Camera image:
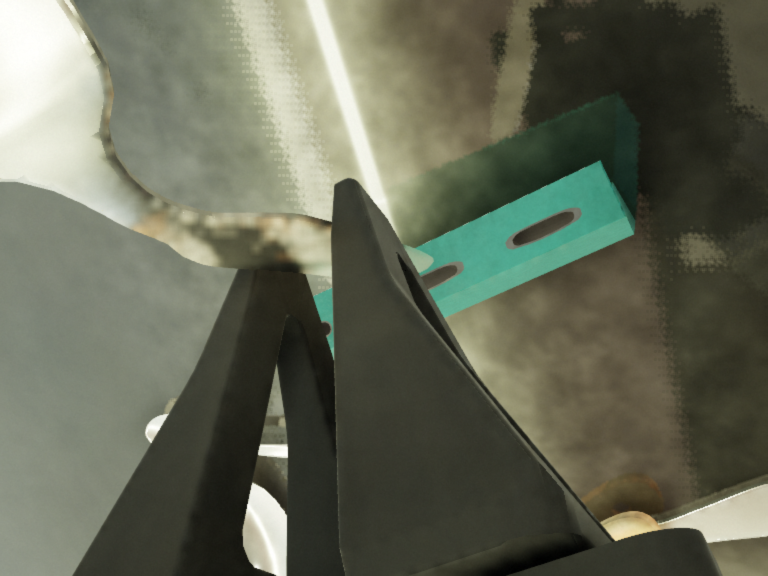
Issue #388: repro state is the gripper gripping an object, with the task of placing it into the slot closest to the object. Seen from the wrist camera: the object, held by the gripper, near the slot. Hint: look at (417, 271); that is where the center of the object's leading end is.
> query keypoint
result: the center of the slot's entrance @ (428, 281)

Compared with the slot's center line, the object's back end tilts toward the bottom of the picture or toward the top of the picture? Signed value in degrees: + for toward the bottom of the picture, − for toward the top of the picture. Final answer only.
0

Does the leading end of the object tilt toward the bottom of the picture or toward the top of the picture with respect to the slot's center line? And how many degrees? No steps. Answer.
0 deg

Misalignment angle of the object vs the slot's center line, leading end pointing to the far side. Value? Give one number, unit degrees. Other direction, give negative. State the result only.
0

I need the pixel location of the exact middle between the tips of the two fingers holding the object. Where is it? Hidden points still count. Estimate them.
(318, 226)

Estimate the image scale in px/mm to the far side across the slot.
3.8

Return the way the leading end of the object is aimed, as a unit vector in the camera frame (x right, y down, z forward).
[0.33, 0.05, 0.94]

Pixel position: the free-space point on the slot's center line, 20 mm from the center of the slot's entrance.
(403, 276)

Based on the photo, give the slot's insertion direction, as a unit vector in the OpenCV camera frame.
[0.34, 0.05, 0.94]

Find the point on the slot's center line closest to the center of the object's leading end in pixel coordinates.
(417, 278)

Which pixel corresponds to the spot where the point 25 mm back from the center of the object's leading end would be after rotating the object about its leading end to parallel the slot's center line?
(382, 263)

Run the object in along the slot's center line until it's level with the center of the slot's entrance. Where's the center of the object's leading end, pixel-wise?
(429, 274)

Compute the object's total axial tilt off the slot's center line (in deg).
0

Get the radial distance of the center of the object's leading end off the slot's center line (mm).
1.8
